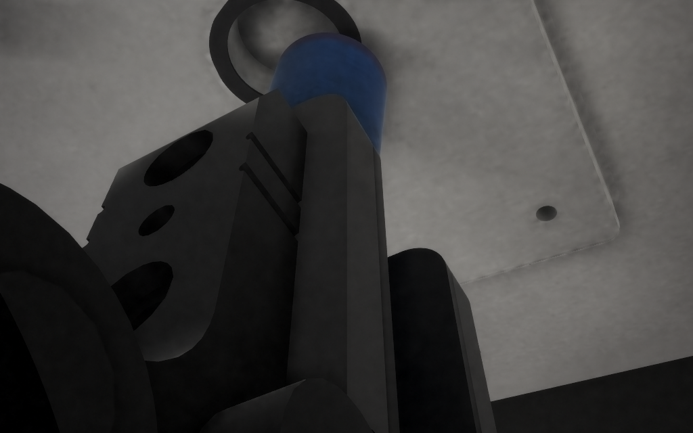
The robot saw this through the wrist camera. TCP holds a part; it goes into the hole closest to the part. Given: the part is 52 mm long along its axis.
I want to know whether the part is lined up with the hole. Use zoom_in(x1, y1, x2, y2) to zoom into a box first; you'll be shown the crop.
zoom_in(120, 0, 490, 370)
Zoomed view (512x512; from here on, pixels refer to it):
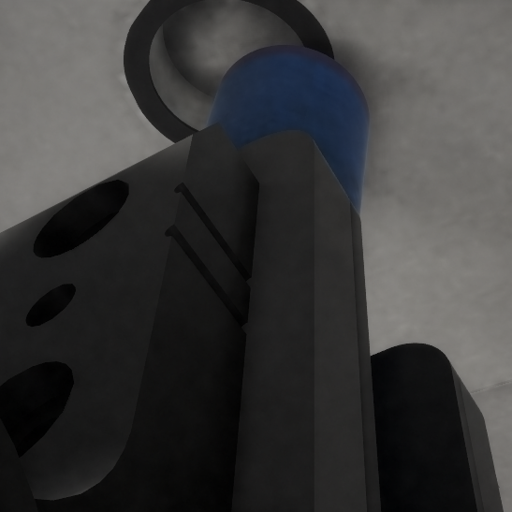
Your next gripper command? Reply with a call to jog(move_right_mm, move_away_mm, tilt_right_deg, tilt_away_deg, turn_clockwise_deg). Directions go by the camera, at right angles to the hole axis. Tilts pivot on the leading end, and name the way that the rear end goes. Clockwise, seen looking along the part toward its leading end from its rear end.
jog(-7.4, 0.0, 1, -1, 0)
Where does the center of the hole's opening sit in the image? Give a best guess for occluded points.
x=229, y=72
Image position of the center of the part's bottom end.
x=293, y=114
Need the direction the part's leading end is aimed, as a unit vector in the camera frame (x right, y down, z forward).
[0.10, -0.66, 0.74]
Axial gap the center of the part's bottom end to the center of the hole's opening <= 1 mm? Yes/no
no
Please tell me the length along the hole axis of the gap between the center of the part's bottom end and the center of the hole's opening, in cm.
0.48
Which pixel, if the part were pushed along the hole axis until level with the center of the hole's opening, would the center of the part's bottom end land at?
x=297, y=91
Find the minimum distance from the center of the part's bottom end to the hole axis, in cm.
0.74
